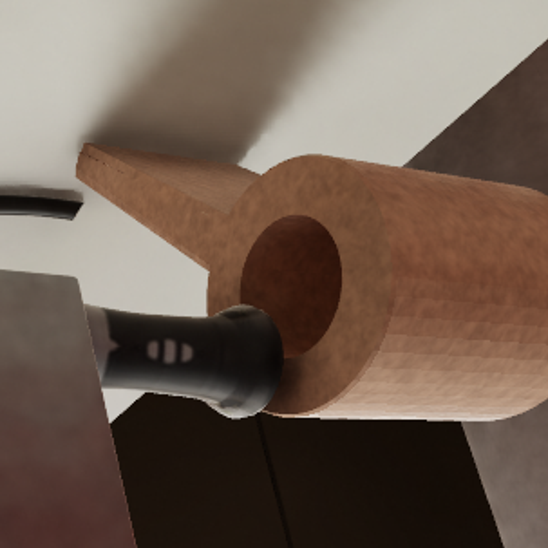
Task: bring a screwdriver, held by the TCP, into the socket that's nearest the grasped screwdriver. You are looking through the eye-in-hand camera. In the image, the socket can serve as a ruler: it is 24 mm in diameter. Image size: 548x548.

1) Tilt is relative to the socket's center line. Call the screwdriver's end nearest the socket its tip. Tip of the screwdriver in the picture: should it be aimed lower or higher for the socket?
higher

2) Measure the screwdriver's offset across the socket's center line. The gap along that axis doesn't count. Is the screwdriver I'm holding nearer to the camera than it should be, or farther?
It's farther than it should be.

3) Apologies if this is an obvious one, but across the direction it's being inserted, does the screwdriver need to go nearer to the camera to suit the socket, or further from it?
nearer

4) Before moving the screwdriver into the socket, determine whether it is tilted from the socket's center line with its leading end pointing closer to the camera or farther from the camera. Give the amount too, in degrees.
Closer, 1°
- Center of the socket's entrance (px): (287, 286)
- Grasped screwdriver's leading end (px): (250, 362)
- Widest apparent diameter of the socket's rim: 145 px
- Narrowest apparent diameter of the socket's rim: 100 px
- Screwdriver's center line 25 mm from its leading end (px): (128, 350)
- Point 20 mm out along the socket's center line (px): (188, 278)
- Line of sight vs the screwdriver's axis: 51°

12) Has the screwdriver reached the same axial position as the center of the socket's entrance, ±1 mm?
Yes
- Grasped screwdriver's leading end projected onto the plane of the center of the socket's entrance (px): (254, 362)
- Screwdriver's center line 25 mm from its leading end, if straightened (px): (129, 357)
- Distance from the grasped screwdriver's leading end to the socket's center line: 14.8 mm
